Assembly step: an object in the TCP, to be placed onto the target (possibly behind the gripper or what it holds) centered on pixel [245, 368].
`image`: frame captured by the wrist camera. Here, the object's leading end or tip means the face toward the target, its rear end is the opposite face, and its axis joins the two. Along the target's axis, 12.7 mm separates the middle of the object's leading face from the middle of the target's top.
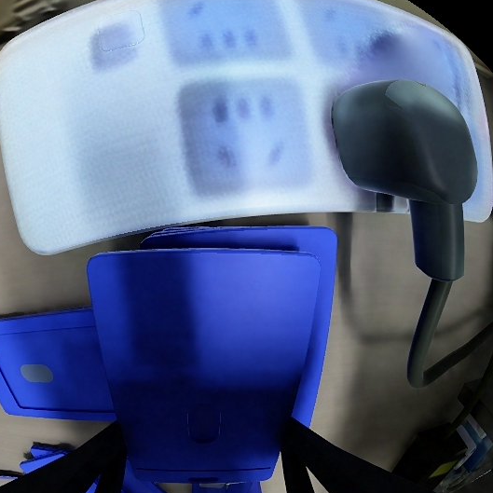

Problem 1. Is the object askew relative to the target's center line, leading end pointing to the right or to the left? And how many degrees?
left, 1°
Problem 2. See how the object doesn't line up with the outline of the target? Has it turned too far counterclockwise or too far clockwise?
clockwise
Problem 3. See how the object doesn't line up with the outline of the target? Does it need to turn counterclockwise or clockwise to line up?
counterclockwise
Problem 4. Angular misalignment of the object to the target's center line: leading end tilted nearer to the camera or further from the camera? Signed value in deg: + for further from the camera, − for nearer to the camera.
1
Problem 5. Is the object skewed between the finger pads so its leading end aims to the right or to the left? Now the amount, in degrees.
0°
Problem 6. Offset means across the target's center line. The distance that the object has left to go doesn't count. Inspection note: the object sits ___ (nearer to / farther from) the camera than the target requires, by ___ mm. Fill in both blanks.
Farther from, 2.4 mm
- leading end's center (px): (204, 398)
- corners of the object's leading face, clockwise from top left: (89, 253), (318, 252), (269, 473), (136, 474)
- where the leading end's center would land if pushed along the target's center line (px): (204, 377)
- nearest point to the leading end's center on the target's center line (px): (249, 388)
